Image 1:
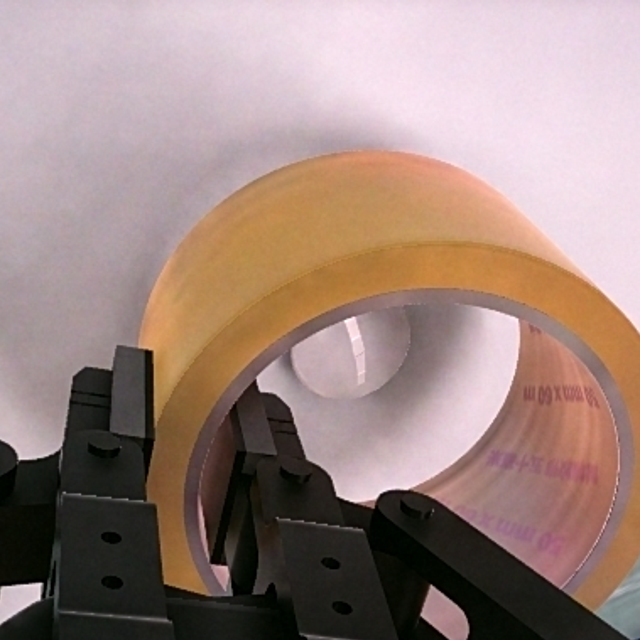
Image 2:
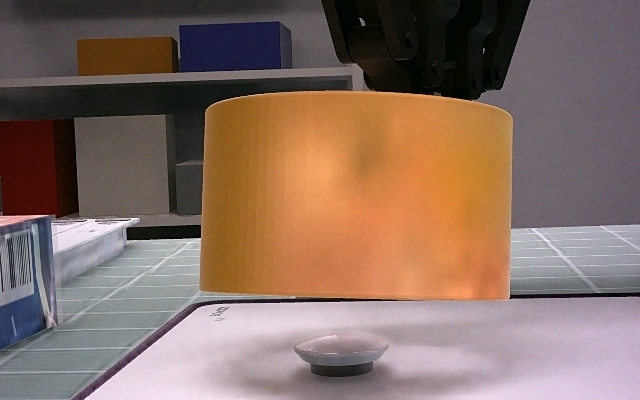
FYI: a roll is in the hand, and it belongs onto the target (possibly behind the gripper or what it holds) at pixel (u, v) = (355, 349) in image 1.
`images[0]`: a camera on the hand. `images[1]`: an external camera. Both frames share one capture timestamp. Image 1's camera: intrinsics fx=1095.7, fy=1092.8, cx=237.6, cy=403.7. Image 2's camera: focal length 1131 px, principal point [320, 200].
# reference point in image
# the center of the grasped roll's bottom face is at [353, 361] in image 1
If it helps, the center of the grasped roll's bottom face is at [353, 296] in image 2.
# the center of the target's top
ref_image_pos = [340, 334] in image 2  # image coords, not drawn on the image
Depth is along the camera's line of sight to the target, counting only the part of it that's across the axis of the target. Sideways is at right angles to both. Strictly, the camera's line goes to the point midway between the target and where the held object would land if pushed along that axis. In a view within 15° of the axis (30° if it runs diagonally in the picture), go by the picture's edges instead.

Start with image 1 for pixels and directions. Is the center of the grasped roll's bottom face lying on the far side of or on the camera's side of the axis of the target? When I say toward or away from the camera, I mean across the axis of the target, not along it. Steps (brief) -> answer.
Image 1: leading end at [353, 361], target at [355, 349]
Image 2: leading end at [353, 296], target at [340, 334]
Let g be the gap along the axis, d the offset away from image 1's camera, and s the offset to the right in image 1
s ≈ -2.1 mm
In image 1 it looks 1.7 mm out along the axis: 0.53 g + 0.85 d + 0.01 s = 1.7
In image 2 it looks 11.7 mm out along the axis: 0.98 g - 0.05 d - 0.19 s = 11.7
Solving: g = 11.3 mm, d = -5.0 mm
Answer: camera's side
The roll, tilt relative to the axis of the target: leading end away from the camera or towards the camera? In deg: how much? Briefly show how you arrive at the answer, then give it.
Leading end at [353, 361]
50 mm back along its center line: [402, 481]
If it were straight, that would be at [445, 477]
The difference has a component of 20.9 px towards the camera
At about 4.29 px/mm, that's 20.9 / 4.29 = 4.9 mm
Its back end leans asin(4.9 / 50) = 6° that way, so its leading end points away from the camera
Answer: 6 degrees away
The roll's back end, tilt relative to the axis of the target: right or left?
left
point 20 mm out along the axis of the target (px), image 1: [386, 387]
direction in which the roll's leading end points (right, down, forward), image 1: [-0.09, -0.47, 0.88]
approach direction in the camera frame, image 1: [-0.24, -0.46, 0.85]
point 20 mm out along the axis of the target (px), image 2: [338, 270]
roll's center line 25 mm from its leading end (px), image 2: [355, 215]
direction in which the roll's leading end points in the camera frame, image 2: [-0.03, 1.00, -0.07]
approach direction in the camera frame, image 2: [0.04, 1.00, 0.08]
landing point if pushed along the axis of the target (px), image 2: [354, 332]
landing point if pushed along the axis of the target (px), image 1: [336, 340]
